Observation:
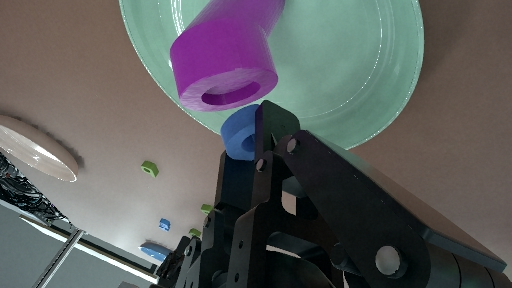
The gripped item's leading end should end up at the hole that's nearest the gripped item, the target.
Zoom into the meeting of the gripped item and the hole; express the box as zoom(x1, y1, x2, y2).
zoom(190, 20, 340, 170)
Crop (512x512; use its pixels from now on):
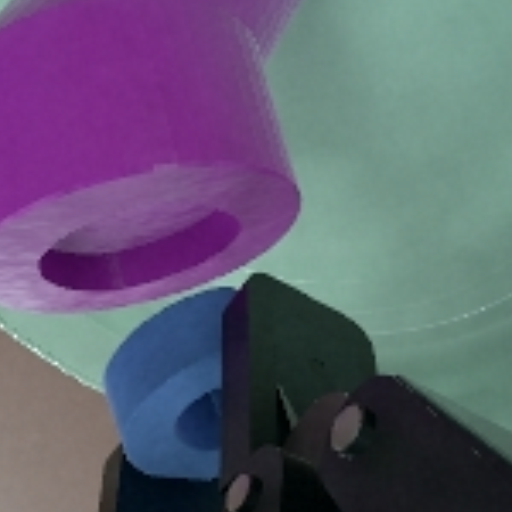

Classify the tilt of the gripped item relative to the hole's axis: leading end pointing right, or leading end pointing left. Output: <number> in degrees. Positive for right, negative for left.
-6

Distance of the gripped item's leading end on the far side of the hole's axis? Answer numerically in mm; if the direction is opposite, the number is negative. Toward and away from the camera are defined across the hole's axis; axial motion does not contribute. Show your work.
Leading end at (197, 360), hole at (137, 250)
Gap along the axis ≈ 19.5 mm
Pushed straight in, it lands at (168, 246)
Its miss has a component of 3.9 px farther from the camera
Scale that way ≈ 2.28 px/mm
Offset = 3.9 / 2.28 = 1.7 mm
Answer: +1.7

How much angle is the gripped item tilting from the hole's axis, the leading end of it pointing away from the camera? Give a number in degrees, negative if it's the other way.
+23
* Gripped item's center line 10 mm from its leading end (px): (217, 409)
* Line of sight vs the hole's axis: 69°
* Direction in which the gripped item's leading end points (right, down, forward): [-0.32, -0.78, 0.54]
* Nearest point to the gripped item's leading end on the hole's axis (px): (166, 365)
